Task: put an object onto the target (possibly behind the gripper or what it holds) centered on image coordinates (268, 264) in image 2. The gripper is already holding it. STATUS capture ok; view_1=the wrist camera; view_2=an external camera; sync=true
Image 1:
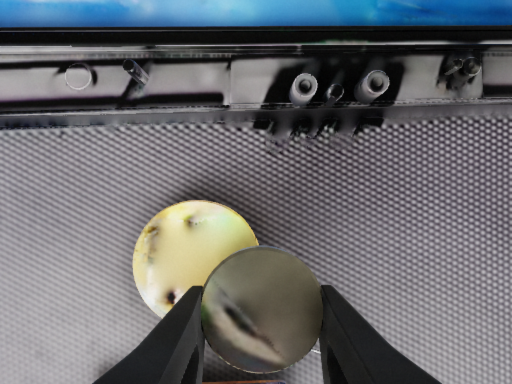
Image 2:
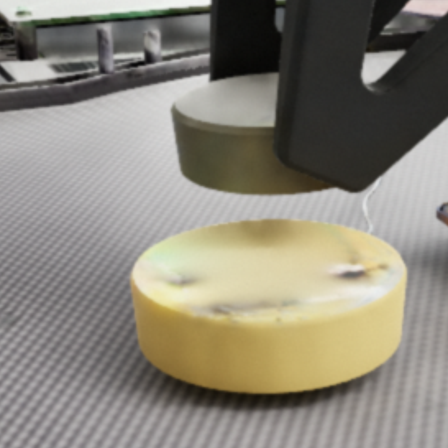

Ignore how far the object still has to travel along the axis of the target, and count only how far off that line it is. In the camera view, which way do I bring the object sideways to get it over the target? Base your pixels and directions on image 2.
To the left
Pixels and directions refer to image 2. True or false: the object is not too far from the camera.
False
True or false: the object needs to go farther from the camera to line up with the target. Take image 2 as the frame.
False
